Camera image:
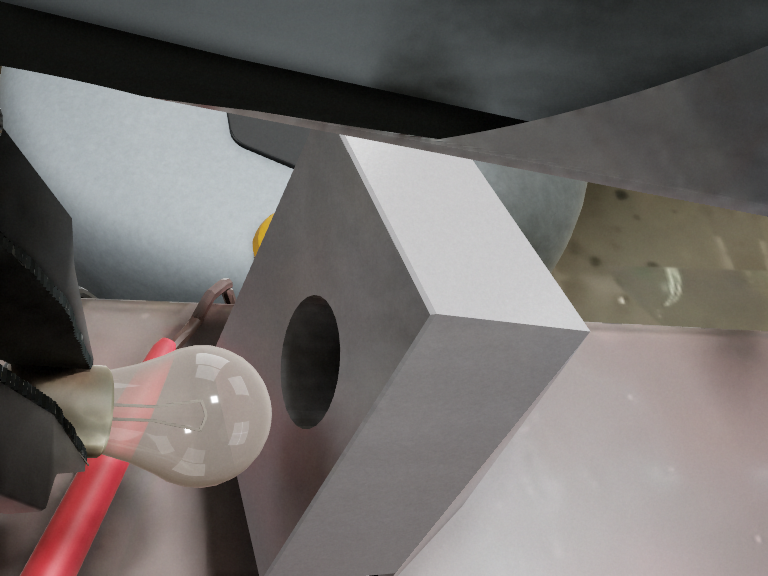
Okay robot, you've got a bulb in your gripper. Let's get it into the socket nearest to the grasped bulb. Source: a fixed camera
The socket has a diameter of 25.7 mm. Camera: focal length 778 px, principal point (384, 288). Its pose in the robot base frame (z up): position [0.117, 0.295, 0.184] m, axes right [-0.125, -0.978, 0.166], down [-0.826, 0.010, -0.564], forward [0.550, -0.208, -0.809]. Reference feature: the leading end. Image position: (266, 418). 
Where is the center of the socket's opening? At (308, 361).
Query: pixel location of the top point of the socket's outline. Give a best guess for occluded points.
(312, 295)
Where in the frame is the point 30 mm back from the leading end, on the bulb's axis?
(99, 411)
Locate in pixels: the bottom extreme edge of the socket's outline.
(304, 429)
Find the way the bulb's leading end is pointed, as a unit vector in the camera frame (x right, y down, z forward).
[0.86, 0.12, 0.50]
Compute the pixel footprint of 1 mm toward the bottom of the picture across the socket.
5.2
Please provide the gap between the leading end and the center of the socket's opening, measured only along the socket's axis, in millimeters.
7.6 mm
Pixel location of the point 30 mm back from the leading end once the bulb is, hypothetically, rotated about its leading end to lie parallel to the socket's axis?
(99, 413)
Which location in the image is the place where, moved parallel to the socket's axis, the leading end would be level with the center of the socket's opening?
(302, 419)
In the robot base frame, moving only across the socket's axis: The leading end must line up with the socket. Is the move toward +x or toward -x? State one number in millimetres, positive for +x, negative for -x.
9.4
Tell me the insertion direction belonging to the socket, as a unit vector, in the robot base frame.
[0.08, -0.94, -0.34]
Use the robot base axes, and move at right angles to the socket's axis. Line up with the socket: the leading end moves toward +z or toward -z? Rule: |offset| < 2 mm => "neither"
+z
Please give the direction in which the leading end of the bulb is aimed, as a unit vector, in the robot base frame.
[0.07, -0.94, -0.33]
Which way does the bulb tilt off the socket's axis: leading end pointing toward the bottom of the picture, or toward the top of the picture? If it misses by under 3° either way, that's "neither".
neither
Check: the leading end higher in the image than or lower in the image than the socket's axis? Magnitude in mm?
Lower, 11.0 mm
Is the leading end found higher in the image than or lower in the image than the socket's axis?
Lower
